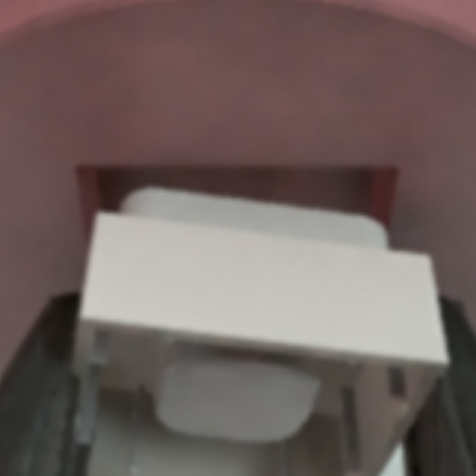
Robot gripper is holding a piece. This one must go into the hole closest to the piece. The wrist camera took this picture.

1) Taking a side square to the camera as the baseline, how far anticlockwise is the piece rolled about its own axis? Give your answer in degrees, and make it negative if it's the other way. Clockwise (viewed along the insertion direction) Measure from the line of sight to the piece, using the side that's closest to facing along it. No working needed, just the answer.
-10
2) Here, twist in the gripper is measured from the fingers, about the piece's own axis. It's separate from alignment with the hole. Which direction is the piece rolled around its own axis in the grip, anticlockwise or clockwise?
clockwise
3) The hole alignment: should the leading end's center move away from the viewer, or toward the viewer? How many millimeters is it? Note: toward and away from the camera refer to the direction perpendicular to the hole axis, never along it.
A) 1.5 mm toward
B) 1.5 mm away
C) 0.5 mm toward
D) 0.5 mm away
B
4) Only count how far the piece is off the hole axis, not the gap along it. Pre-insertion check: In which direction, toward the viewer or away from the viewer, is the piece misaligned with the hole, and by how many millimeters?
Toward the viewer, 1.5 mm
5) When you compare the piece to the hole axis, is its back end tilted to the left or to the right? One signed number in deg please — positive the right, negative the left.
-1
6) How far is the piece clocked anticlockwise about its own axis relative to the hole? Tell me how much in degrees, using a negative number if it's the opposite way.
-10
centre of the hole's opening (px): (235, 259)
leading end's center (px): (236, 274)
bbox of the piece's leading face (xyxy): [99, 181, 393, 352]
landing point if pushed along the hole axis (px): (236, 251)
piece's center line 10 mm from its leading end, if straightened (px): (237, 376)
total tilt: 1°
